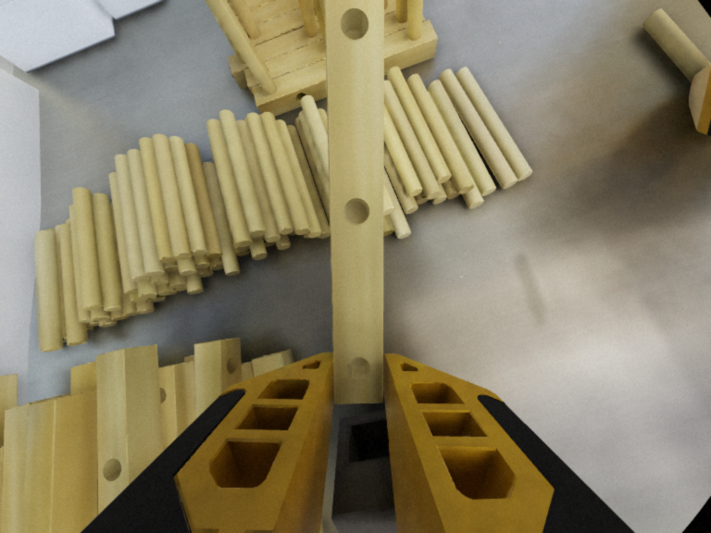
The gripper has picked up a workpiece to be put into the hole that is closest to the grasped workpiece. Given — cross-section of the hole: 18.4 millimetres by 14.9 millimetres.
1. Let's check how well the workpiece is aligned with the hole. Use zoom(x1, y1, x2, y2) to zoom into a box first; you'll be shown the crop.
zoom(140, 213, 460, 533)
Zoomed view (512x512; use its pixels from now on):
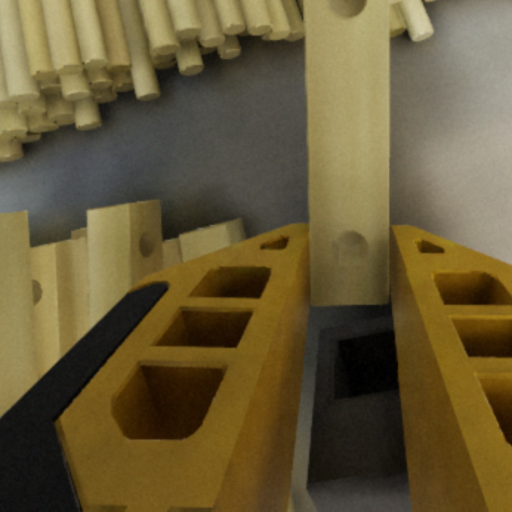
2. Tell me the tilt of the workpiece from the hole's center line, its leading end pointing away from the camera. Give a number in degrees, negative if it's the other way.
-7
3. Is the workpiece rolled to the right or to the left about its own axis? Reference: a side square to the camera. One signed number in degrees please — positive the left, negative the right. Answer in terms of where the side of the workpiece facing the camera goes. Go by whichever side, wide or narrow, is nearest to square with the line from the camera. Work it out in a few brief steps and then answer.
Across its leading end, its midline runs from (312, 287) to (385, 285)
Square to the camera, that would run from (312, 287) to (385, 286)
So it's rolled about 2° to the right
Final answer: -2
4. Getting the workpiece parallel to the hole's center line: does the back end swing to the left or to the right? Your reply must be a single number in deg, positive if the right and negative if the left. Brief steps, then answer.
Leading end at (349, 286)
50 mm back along its center line: (346, 76)
If it were straight, that would be at (281, 96)
The difference has a component of 70.9 px to the right
At about 4.78 px/mm, that's 70.9 / 4.78 = 14.8 mm
Its back end leans asin(14.8 / 50) = 17° that way, so its leading end points to the left
Final answer: -17
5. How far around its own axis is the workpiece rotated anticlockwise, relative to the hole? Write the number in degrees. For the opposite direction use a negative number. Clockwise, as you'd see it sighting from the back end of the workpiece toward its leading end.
+4
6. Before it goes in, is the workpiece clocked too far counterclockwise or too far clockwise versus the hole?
counterclockwise
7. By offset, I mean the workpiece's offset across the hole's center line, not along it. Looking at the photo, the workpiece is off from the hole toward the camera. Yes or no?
No
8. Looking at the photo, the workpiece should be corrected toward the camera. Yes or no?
Yes
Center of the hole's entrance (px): (370, 362)
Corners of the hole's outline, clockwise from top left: (335, 341), (403, 328), (411, 386), (333, 400)
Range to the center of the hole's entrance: 12.2 cm
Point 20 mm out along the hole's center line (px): (348, 301)
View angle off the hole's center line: 39 degrees
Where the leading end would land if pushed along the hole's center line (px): (372, 351)
